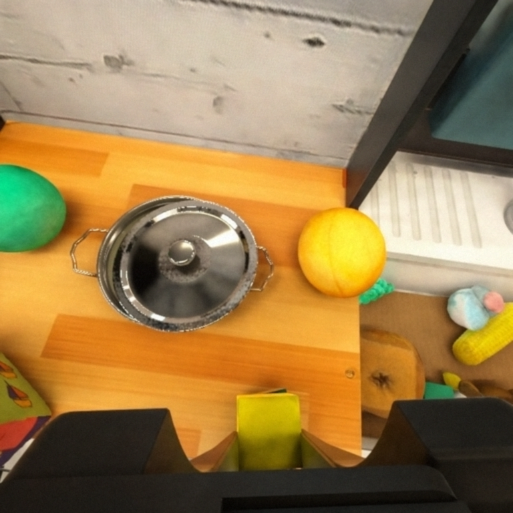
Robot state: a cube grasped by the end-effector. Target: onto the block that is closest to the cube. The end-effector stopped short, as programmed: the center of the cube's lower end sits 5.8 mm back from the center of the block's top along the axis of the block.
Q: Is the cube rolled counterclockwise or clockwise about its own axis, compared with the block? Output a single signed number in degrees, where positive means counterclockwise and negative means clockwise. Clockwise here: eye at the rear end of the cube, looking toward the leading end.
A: -9

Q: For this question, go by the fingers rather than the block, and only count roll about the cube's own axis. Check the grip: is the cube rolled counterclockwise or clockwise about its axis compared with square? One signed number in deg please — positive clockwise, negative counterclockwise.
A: 0

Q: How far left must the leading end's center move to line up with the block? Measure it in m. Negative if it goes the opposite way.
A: -0.0030

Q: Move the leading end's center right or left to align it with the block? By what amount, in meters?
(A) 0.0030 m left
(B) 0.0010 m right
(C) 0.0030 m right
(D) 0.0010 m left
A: C

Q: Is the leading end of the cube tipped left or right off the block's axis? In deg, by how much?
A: Left, 1°

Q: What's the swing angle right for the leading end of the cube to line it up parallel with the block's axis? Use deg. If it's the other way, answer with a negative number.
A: 1

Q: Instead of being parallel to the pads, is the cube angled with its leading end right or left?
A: Left

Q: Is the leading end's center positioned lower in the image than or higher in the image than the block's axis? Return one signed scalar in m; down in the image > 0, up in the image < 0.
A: 0.0004
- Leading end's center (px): (263, 423)
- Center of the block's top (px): (268, 421)
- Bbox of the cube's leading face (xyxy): [236, 392, 292, 457]
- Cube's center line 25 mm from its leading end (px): (269, 430)
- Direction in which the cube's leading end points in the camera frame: [-0.08, 0.39, 0.92]
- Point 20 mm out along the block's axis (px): (272, 426)
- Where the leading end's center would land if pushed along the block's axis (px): (263, 422)
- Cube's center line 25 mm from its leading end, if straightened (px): (268, 430)
